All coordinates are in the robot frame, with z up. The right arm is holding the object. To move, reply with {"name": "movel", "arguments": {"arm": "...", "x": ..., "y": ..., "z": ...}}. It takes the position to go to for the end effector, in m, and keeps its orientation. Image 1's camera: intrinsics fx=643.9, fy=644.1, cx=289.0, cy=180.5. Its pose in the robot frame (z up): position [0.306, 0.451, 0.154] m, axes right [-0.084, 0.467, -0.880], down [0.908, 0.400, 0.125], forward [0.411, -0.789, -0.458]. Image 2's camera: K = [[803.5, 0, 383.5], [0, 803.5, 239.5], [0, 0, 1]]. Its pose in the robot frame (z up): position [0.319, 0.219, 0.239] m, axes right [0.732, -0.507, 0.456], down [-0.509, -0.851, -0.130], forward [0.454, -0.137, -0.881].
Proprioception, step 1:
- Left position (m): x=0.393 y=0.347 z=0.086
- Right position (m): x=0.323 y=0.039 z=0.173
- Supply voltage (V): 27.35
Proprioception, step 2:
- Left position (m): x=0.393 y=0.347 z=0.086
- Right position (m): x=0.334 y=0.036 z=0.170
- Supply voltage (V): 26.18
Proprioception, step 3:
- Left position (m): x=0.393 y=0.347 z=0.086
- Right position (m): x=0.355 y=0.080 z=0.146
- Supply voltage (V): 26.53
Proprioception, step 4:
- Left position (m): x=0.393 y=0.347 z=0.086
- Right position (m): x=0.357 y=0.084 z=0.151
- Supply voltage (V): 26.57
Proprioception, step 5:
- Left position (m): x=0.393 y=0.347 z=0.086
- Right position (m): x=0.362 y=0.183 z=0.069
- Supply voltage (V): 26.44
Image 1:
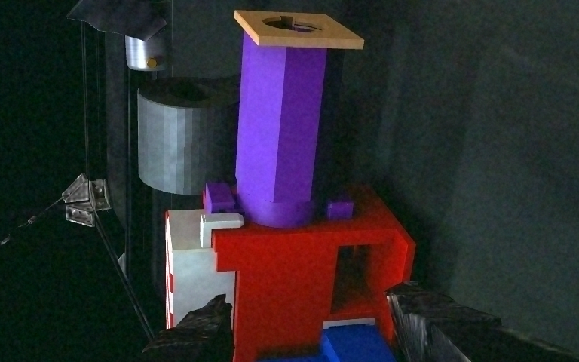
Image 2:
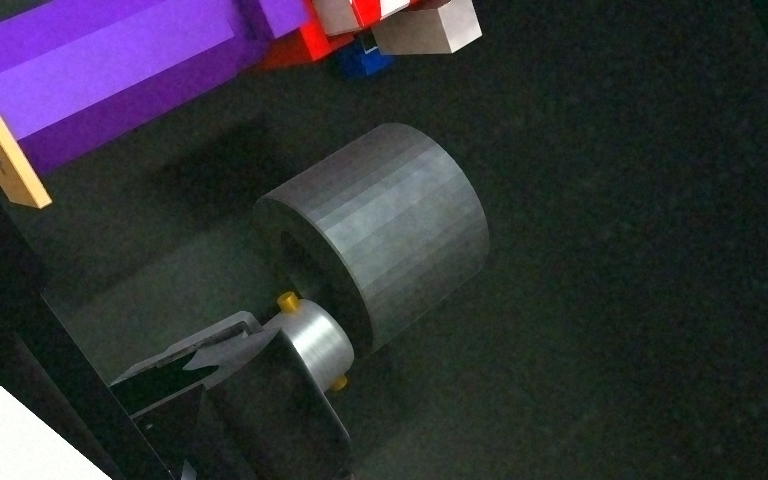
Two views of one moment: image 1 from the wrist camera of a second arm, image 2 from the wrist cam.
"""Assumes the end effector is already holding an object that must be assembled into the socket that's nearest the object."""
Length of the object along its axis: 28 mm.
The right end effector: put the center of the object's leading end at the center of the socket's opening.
{"name": "movel", "arguments": {"arm": "right", "x": 0.371, "y": 0.192, "z": 0.053}}
